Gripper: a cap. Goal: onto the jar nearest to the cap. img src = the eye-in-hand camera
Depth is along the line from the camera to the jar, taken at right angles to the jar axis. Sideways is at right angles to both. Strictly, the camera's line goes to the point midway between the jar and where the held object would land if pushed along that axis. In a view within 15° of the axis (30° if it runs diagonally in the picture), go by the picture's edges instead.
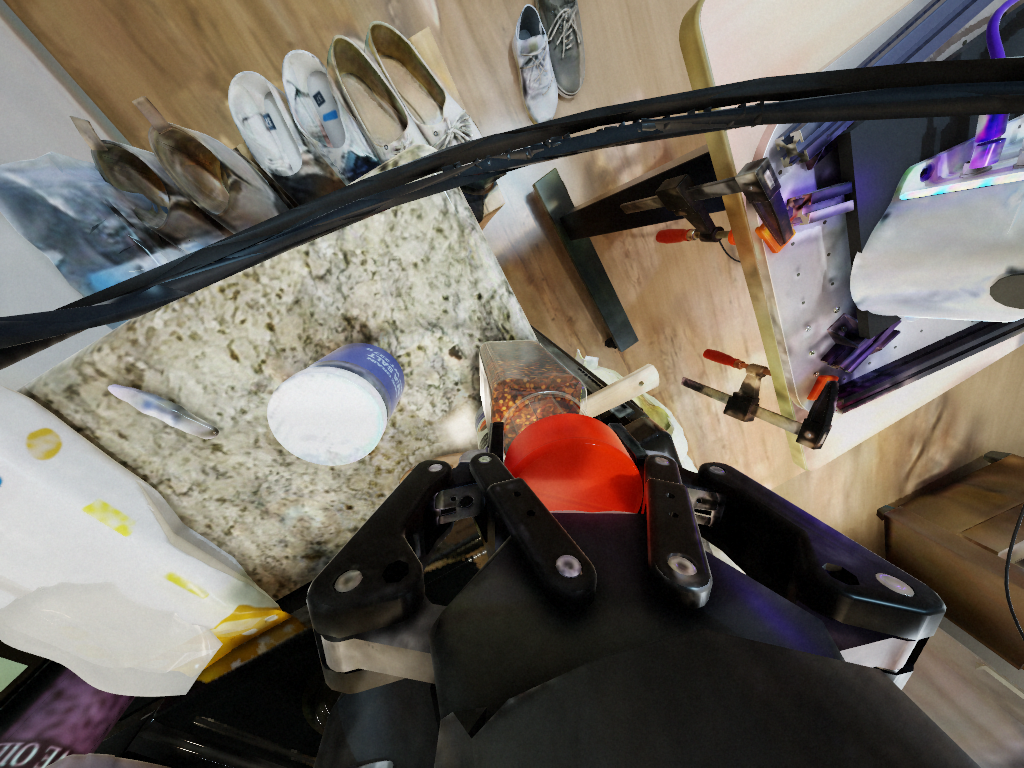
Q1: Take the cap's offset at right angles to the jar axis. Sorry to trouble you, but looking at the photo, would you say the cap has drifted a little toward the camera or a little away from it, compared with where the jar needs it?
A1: toward

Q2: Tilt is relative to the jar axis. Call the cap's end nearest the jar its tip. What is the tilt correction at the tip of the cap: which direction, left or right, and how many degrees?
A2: Left, 9°

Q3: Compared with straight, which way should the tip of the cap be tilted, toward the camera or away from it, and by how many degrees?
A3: Toward the camera, 5°

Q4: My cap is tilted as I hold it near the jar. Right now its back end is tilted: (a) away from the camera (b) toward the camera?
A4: b
